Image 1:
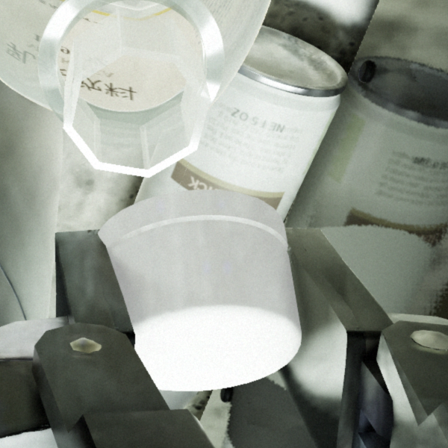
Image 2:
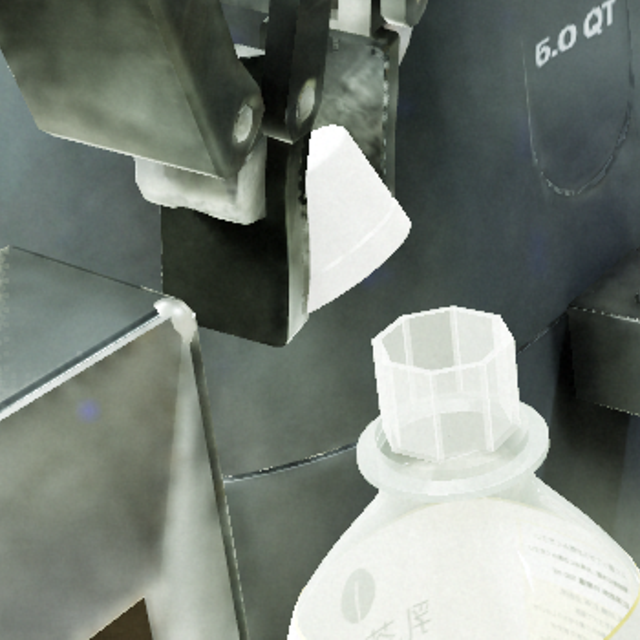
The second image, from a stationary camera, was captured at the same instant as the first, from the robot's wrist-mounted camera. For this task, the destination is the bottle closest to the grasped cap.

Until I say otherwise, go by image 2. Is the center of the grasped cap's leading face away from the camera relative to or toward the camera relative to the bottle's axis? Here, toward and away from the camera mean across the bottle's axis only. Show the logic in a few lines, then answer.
Image 2: leading end at (335, 271), bottle at (442, 339)
Image 1: leading end at (188, 239), bottle at (135, 114)
Let g be the gap along the axis, d the offset away from image 2's camera, and s the offset to the right in image 2
s ≈ -16.1 mm
In image 2 it looks 12.7 mm out along the axis: 0.88 g + 0.47 d + 0.01 s = 12.7
In image 1 it looks 5.9 mm across the axis (right is positive): -0.95 d - 0.31 s = 5.9
Solving: g = 15.1 mm, d = -1.0 mm
Answer: Toward

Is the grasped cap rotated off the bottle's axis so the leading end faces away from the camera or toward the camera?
Toward

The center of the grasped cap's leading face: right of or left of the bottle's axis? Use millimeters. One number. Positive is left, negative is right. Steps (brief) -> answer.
Leading end at (335, 271), bottle at (442, 339)
Gap along the axis ≈ 15.2 mm
Pushed straight on, it lands at (345, 353)
Its miss has a component of 97.4 px left
Scale that way ≈ 6.03 px/mm
Offset = 97.4 / 6.03 = 16.2 mm
Answer: 16.2
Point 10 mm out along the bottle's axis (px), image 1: (139, 142)
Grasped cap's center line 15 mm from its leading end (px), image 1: (199, 327)
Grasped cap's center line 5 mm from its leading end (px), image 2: (318, 246)
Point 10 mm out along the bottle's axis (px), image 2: (436, 286)
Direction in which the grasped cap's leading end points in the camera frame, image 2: [0.52, 0.81, 0.27]
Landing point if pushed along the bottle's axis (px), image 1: (180, 190)
